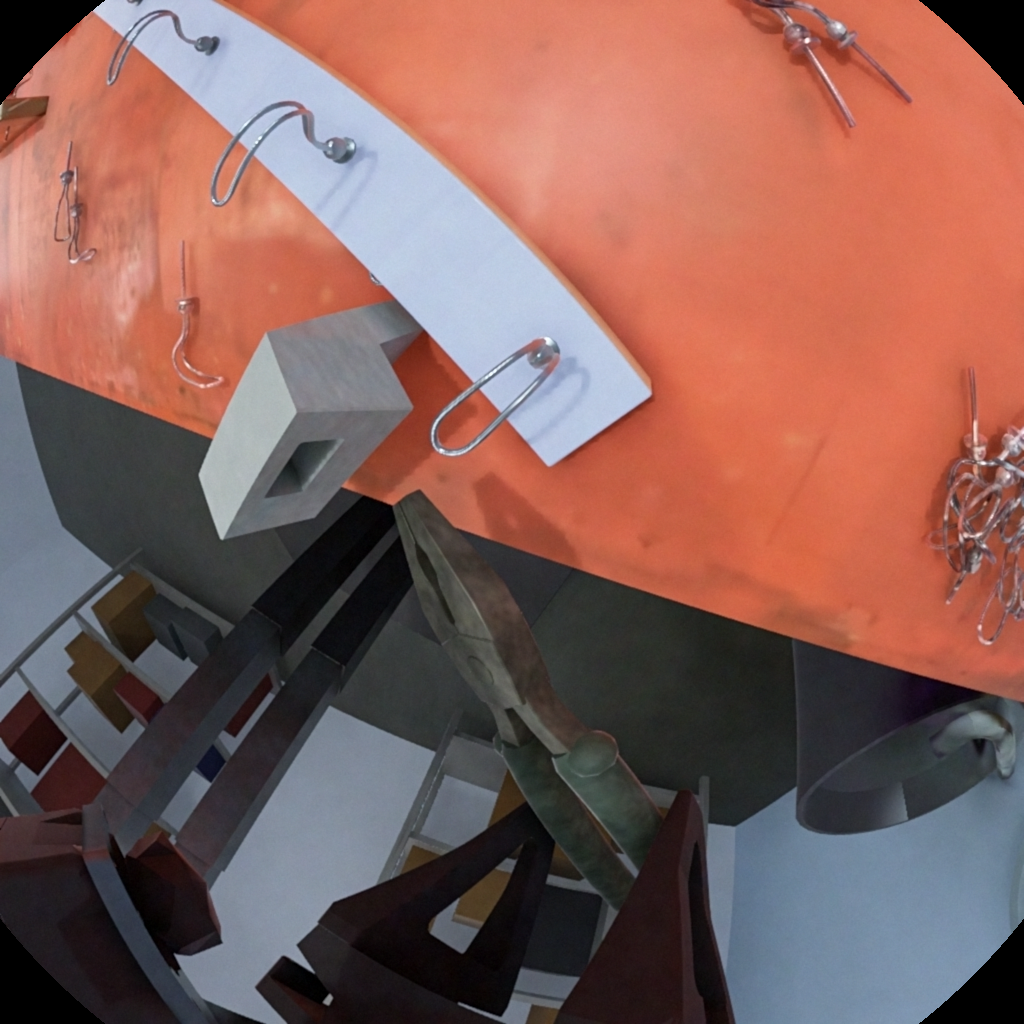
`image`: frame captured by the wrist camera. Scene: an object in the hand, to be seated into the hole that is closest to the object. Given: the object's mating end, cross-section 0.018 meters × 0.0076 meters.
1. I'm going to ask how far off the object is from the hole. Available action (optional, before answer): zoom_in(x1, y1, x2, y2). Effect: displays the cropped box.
zoom_in(130, 300, 660, 830)
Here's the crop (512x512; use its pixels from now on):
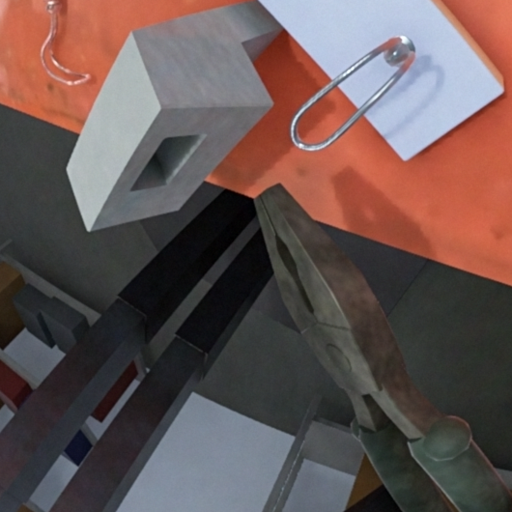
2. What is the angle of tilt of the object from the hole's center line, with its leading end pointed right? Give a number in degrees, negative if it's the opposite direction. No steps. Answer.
-1
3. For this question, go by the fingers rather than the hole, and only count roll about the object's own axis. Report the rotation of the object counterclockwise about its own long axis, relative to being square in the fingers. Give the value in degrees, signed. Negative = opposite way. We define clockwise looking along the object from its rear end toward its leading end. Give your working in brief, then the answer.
Across its leading end, its midline runs from [258, 194] to [274, 186]
Square in the fingers, that would run from [259, 193] to [272, 187]
So it's rolled about 17° counterclockwise
=> 17
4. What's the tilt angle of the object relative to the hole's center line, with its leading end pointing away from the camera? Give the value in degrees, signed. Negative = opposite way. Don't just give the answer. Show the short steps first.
If it were straight, the object would be seen about 75° from end-on
It's seen about 85° from end-on
Its rear end leans 85 - 75 = 10° away from the camera, so its leading end points towards the camera
=> -10
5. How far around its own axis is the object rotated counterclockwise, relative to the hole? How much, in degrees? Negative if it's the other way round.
18
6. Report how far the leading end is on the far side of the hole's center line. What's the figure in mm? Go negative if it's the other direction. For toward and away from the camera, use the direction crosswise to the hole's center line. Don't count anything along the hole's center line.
6.5
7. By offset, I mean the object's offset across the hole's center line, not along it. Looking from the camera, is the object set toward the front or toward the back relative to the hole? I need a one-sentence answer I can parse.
It is set toward the back.
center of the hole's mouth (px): [166, 163]
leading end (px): [266, 190]
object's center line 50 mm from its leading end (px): [364, 365]
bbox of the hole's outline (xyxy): [128, 133, 208, 192]
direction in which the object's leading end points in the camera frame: [-0.47, -0.88, -0.05]
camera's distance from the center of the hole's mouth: 10.5 cm
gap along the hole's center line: 15.2 mm
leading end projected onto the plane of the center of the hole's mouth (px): [239, 138]
